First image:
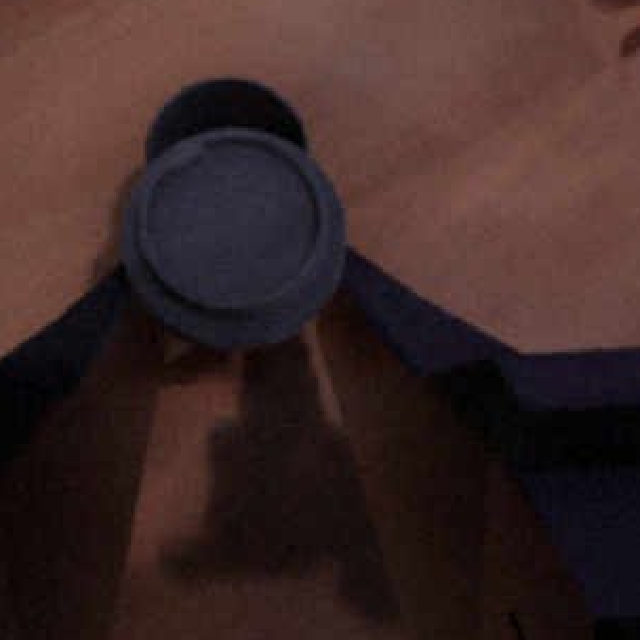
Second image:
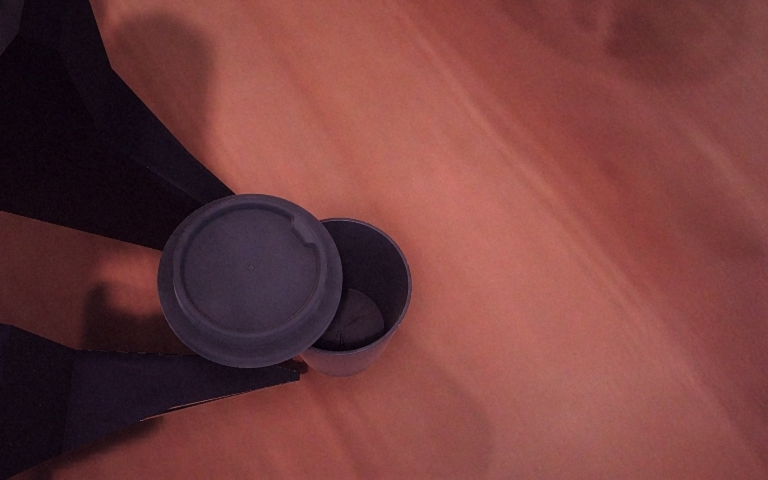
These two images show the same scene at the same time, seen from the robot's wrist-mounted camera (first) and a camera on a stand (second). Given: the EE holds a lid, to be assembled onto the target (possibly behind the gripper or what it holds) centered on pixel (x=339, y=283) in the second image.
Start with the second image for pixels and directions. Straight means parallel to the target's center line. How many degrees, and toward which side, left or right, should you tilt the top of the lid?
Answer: 5.0 degrees, left
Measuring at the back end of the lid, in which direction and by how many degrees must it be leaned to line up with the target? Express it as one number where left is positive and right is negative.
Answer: +5.0°
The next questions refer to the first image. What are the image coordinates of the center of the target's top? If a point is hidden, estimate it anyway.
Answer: [227, 147]
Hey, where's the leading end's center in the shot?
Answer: [234, 232]
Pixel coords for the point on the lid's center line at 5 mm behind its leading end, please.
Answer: [233, 219]
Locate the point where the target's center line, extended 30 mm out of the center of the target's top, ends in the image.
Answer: [222, 61]
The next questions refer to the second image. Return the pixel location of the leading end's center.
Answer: [252, 279]
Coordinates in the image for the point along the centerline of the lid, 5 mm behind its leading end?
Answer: [251, 270]
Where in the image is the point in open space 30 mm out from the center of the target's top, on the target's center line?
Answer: [338, 223]
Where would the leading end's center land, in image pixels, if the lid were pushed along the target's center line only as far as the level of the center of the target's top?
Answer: [254, 287]
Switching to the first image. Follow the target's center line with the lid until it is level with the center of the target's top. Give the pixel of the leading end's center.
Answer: [234, 241]
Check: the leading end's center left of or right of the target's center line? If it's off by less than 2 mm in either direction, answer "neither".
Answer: neither
